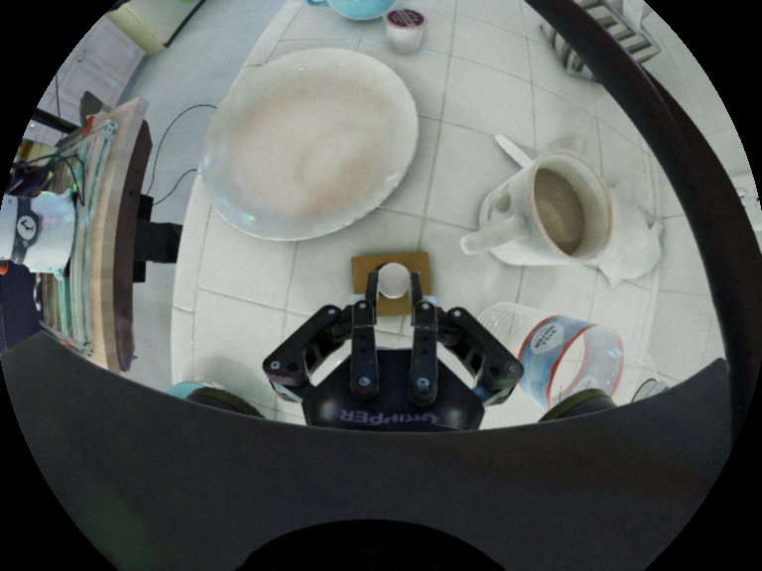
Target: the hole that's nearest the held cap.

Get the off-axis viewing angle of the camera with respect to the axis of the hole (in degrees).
3
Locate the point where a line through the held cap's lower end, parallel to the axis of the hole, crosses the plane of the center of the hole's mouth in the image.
(391, 280)
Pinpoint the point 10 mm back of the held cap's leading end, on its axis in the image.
(393, 280)
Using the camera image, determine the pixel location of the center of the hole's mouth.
(389, 279)
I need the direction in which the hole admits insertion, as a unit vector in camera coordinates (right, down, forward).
[0.00, -0.05, 1.00]
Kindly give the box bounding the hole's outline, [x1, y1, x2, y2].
[371, 262, 406, 297]
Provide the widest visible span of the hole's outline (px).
35
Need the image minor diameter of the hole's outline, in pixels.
35
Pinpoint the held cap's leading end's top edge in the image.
(393, 264)
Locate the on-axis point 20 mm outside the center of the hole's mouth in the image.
(390, 280)
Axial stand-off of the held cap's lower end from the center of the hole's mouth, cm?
Can't tell exactly from nearly end-on: probably 1.90 to 4.30 cm. A side view would help.
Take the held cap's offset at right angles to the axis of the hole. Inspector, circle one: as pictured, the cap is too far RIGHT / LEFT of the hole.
Right
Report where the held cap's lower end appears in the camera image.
(393, 281)
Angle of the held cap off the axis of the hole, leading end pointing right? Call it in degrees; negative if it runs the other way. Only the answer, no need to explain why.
1
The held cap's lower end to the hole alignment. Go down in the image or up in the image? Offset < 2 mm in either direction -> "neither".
neither
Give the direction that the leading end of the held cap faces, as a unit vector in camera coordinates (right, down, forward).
[0.02, 0.08, 1.00]
